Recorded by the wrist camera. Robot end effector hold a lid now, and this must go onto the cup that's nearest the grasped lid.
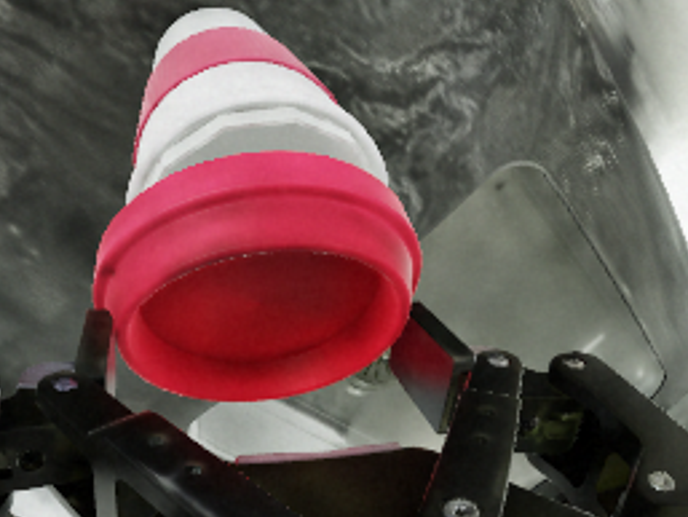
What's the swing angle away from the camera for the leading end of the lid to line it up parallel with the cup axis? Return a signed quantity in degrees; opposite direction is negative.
+13
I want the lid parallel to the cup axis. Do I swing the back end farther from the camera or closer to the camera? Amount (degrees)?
13° closer
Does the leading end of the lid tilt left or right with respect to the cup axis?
right
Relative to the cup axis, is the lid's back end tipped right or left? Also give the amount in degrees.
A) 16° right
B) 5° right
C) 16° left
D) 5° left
D
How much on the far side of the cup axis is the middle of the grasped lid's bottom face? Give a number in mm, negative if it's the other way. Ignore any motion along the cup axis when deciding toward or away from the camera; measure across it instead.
-5
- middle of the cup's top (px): (266,235)
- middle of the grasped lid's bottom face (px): (256,270)
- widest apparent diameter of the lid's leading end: 315 px
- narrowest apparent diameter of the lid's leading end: 196 px
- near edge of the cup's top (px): (236,124)
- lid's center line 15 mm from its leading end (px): (262,314)
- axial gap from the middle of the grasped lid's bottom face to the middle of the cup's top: 22 mm
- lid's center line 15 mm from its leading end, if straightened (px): (264,305)
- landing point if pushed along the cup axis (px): (245,228)
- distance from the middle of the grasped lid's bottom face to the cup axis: 7 mm
